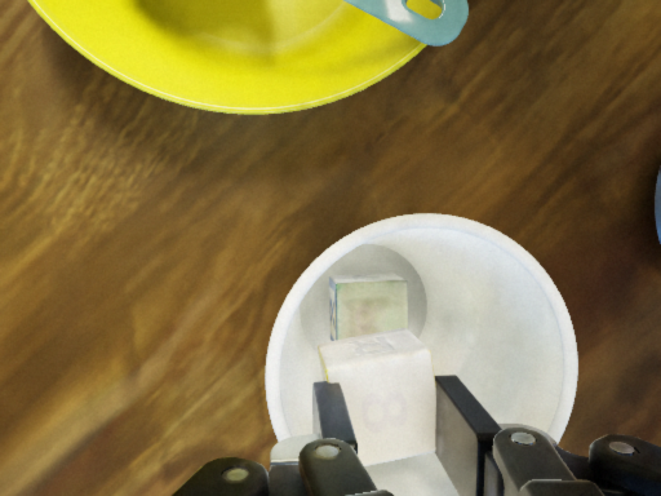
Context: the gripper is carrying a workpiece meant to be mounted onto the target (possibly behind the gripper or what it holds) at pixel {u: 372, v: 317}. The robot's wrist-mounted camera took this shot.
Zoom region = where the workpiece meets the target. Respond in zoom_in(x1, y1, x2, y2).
zoom_in(200, 210, 450, 460)
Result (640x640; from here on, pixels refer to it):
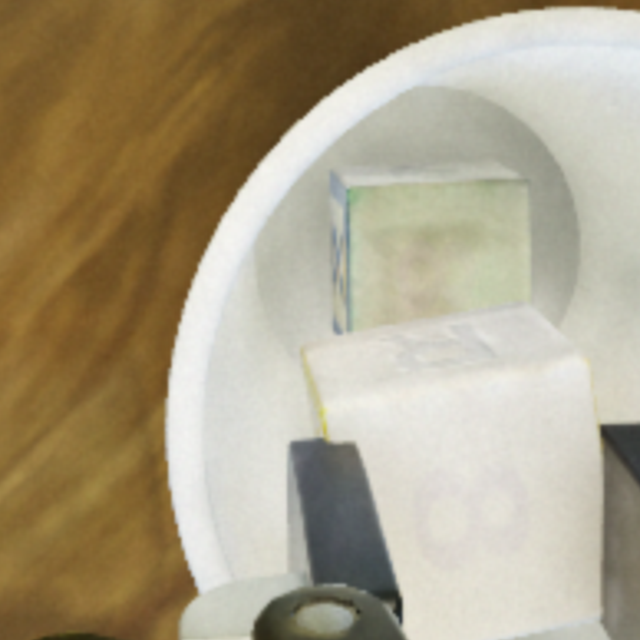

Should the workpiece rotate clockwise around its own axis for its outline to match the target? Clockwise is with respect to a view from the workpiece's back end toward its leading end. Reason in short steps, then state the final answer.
Across its leading end, its midline runs from [316, 454] to [545, 410]
Matched to the target, that would run from [315, 439] to [546, 425]
So it's rolled about 8° anticlockwise
Answer: Yes

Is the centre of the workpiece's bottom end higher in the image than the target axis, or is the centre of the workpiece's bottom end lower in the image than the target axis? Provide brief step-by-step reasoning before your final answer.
Leading end at [431, 432], target at [441, 275]
Gap along the axis ≈ 52.5 mm
Pushed straight on, it lands at [376, 335]
Its miss has a component of 58.5 px toward the bottom of the picture
Scale that way ≈ 6.21 px/mm
Offset = 58.5 / 6.21 = 9.4 mm
Answer: Lower

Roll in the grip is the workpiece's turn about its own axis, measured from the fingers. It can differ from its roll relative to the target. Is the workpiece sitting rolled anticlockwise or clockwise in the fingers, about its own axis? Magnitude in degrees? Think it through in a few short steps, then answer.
Across its leading end, its midline runs from [316, 454] to [545, 410]
Square in the fingers, that would run from [315, 437] to [546, 427]
So it's rolled about 8° anticlockwise
Answer: Anticlockwise, 8°

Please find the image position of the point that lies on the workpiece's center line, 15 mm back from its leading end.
[453, 472]

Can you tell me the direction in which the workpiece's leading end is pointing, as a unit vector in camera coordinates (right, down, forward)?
[-0.10, -0.09, 0.99]

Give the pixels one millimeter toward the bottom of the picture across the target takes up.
6.2

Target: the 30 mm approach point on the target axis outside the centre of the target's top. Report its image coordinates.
[479, 316]

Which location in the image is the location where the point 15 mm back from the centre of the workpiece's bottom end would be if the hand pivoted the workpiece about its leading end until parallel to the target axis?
[453, 470]

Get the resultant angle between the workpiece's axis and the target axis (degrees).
1°
